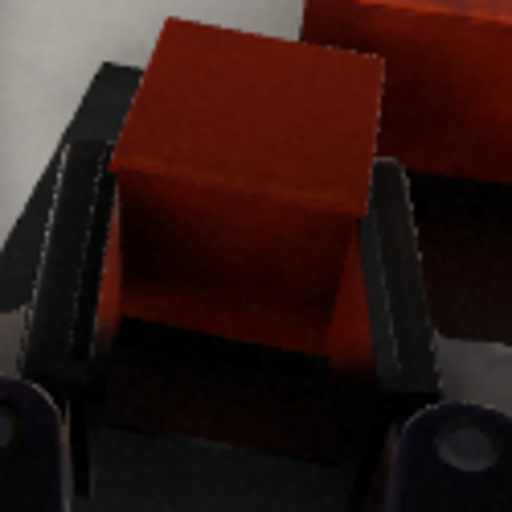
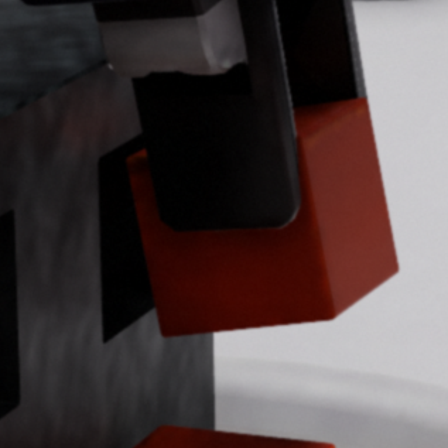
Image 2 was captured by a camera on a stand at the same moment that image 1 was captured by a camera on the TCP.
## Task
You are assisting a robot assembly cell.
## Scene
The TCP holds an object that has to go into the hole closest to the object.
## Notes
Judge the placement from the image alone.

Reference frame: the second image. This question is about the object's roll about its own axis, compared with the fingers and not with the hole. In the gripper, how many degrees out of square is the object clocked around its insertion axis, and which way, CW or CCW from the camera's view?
9° CW
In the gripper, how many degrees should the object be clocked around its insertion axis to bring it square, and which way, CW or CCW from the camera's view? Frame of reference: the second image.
9° CCW
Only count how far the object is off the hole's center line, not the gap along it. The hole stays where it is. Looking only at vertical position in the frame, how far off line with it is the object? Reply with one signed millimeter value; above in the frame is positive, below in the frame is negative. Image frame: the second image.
+0.8 mm
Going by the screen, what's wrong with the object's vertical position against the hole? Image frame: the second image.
It's high
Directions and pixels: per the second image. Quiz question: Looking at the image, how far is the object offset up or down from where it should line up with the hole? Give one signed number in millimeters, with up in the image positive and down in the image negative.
+0.8 mm
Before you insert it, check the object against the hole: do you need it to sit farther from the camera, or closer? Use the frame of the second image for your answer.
Farther
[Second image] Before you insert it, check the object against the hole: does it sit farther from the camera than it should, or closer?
Closer
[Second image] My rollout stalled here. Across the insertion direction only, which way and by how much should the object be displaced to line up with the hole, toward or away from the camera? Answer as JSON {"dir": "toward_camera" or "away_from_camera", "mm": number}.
{"dir": "away_from_camera", "mm": 2.3}
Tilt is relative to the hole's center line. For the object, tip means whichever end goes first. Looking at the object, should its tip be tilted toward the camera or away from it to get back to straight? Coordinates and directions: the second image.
toward
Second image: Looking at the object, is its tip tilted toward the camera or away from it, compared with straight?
away
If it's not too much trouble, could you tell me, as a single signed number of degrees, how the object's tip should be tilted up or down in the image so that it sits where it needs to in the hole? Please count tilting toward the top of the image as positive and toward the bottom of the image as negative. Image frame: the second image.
+10°
